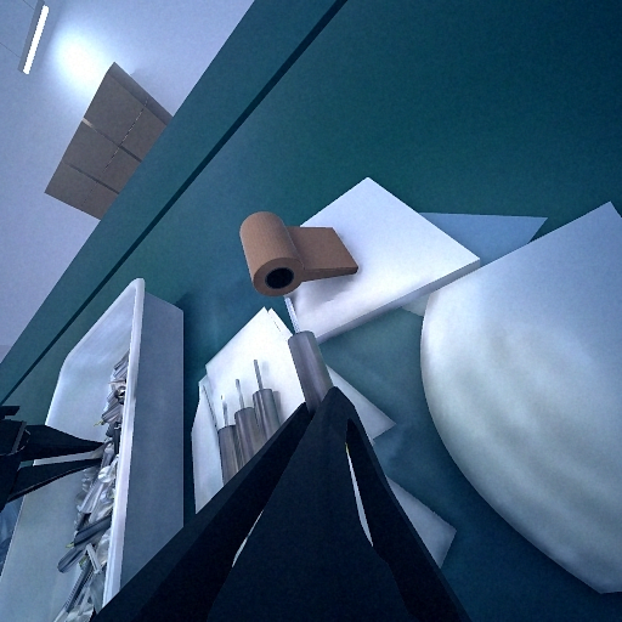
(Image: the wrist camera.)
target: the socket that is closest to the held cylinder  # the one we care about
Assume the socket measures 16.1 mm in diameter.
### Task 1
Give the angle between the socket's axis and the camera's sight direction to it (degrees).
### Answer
46°

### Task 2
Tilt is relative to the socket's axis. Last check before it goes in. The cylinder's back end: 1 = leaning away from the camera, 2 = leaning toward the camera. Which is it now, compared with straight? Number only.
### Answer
1

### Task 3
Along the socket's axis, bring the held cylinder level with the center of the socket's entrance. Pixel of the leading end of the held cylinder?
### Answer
x=280, y=281

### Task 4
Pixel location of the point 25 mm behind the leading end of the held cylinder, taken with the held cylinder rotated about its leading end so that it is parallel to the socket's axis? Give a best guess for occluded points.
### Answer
x=300, y=334

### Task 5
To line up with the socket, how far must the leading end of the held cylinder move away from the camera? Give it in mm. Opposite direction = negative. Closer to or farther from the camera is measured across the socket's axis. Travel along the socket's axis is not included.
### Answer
-2

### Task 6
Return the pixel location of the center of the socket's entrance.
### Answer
x=279, y=278

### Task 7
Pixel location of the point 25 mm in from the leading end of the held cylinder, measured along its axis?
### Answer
x=299, y=335

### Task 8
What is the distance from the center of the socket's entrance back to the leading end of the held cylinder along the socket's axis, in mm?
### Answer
15 mm

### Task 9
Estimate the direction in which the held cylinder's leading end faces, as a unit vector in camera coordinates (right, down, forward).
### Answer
[-0.32, -0.79, 0.52]

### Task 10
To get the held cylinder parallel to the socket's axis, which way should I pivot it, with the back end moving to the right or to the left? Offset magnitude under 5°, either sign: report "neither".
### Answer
neither

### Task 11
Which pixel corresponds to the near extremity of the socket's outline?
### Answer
x=276, y=269
